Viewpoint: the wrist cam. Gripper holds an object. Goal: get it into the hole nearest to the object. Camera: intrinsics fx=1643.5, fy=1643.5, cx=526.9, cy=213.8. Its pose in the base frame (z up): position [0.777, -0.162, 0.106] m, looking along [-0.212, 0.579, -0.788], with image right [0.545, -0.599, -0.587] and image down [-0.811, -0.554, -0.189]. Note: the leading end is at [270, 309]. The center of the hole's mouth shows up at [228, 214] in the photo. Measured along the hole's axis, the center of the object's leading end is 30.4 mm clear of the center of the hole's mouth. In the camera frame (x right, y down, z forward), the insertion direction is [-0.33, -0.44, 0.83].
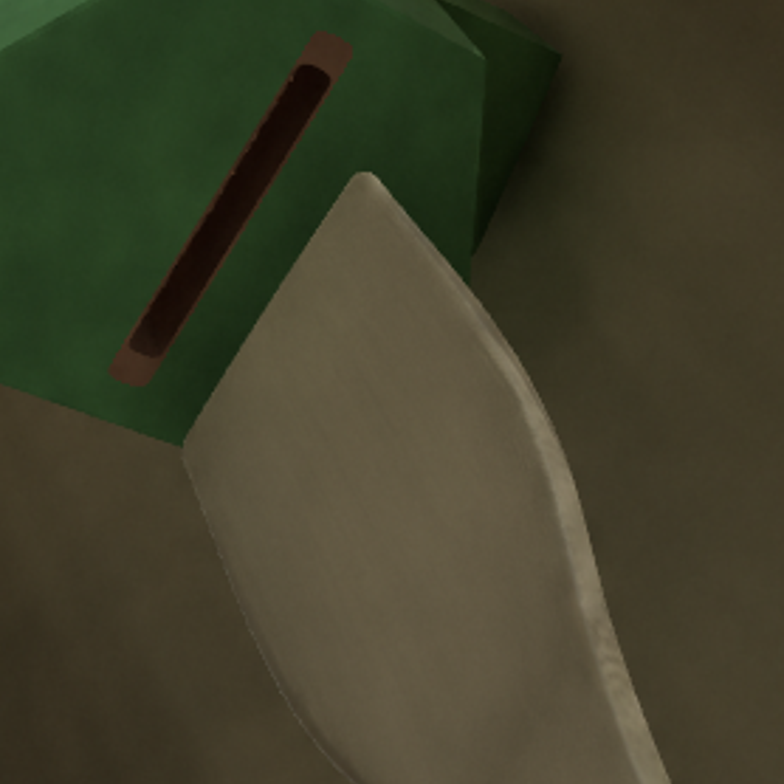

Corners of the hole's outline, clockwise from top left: [302, 59], [335, 76], [158, 360], [124, 348]
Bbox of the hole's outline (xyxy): [124, 59, 335, 360]
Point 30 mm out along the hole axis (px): [260, 294]
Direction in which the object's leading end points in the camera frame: [-0.43, -0.49, 0.76]
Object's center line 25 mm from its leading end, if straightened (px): [302, 388]
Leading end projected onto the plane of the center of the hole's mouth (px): [236, 228]

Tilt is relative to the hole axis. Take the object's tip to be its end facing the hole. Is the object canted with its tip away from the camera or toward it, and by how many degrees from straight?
Tip toward the camera, 6.1°

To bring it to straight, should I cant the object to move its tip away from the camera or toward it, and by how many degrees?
Tip away from the camera, 6.1°

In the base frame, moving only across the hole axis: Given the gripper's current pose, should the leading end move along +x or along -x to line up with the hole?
+x

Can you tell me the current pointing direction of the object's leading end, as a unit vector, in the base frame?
[0.00, 0.97, -0.25]

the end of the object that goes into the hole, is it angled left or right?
left

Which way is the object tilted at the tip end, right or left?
Left

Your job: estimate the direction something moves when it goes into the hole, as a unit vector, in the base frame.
[0.00, 0.92, -0.38]

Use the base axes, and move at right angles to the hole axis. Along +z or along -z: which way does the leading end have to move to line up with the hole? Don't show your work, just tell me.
+z

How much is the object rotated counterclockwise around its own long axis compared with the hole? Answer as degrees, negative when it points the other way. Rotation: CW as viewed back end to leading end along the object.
-0.1
